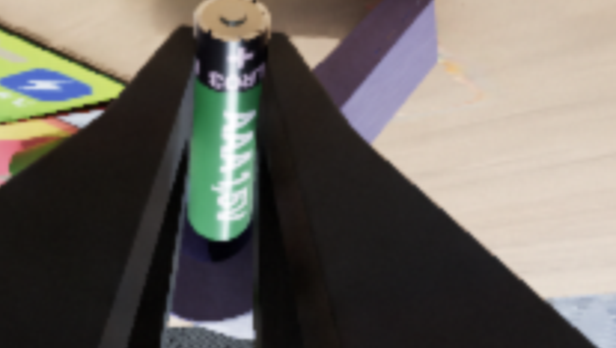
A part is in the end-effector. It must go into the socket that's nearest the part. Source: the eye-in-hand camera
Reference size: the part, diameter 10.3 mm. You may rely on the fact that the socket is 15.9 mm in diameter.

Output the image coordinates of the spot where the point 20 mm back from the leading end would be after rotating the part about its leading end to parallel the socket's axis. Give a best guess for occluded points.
[184, 186]

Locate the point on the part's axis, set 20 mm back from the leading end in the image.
[224, 133]

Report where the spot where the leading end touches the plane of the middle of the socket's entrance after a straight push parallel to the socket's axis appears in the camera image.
[227, 220]

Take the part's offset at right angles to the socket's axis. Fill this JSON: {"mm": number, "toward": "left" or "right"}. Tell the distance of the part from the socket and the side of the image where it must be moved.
{"mm": 2.7, "toward": "left"}

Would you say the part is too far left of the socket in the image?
No

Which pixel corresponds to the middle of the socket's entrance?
[212, 212]

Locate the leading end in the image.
[219, 214]

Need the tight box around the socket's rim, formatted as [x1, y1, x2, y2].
[167, 166, 257, 262]

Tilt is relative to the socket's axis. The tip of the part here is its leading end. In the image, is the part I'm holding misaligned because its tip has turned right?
No

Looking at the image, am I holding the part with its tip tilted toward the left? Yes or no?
Yes

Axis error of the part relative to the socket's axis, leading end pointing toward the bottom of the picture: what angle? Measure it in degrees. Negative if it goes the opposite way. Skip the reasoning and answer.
24

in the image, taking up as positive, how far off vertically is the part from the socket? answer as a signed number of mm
-1.4 mm

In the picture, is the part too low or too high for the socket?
It's too low in the picture.

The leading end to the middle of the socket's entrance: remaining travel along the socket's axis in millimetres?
5.6 mm

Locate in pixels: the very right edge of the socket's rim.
[257, 210]
